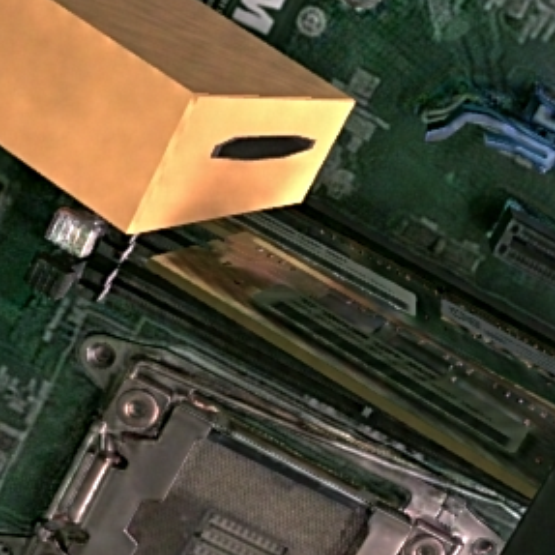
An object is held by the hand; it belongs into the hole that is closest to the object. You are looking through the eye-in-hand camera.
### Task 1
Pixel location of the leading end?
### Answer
[200, 246]
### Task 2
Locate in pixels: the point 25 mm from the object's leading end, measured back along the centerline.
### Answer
[343, 331]
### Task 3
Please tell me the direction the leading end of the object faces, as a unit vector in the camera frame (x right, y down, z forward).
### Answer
[-0.85, -0.49, 0.18]
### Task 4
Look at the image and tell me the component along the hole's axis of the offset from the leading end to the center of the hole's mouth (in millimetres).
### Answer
1.8 mm
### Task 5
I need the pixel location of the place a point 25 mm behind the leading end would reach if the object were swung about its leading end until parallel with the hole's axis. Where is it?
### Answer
[337, 341]
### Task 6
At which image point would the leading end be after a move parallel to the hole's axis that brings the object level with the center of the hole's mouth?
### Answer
[190, 240]
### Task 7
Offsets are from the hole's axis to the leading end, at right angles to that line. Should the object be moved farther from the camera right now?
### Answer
Yes
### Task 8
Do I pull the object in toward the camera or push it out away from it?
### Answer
Push it out away from the camera, 5.2 mm.
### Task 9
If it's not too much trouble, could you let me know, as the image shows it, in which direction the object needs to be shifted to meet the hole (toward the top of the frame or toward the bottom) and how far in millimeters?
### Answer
Toward the top of the frame, 18.1 mm
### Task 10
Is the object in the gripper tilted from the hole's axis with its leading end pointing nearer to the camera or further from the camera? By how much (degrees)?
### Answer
0°
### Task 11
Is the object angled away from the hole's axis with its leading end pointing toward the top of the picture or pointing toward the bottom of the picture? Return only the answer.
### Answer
Down
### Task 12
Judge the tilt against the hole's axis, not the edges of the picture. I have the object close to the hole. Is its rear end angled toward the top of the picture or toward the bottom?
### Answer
Top
